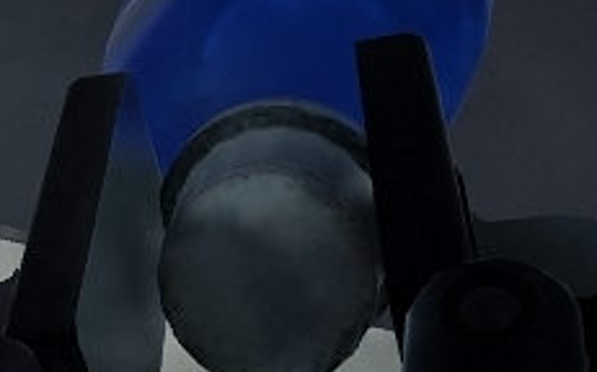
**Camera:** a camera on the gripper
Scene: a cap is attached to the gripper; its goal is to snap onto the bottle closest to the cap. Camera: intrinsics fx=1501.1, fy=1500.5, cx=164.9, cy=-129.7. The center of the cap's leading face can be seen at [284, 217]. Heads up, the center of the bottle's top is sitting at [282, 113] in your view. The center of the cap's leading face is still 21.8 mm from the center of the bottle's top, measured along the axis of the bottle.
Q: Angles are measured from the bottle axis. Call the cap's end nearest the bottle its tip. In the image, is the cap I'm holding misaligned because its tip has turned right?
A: Yes
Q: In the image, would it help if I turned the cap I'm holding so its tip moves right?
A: No
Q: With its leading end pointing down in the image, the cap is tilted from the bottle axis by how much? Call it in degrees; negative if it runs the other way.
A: 0
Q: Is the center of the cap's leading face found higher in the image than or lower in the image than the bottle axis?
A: lower
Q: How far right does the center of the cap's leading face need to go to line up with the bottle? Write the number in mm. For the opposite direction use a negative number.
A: -0.3
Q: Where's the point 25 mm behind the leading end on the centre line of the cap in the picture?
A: [265, 283]
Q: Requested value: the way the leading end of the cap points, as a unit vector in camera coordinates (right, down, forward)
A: [0.14, 0.00, 0.99]
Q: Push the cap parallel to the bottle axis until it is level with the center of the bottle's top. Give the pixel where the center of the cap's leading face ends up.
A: [285, 173]
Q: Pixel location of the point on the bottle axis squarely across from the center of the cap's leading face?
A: [281, 149]
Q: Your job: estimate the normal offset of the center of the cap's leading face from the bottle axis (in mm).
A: 7.1 mm
